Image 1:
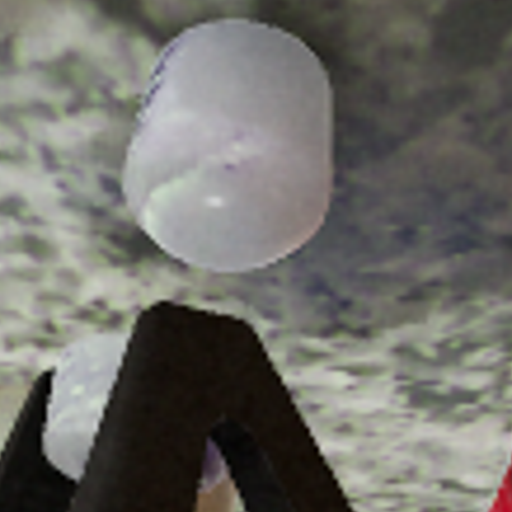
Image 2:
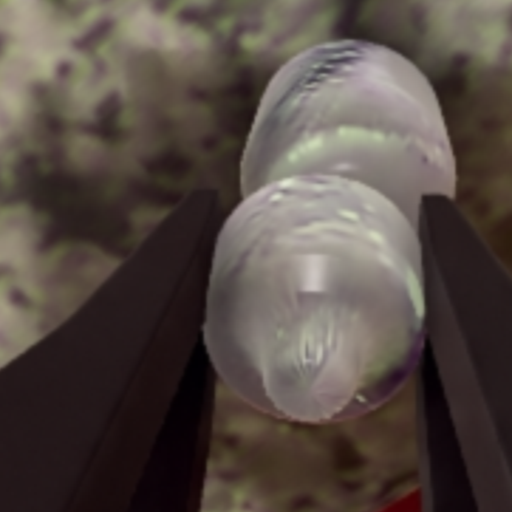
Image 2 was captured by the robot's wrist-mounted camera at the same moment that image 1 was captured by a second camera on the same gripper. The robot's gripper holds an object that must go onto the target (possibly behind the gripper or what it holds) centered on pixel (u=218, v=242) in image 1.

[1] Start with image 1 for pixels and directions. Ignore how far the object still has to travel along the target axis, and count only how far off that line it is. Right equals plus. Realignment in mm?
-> 6 mm

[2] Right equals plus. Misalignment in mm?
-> -6 mm
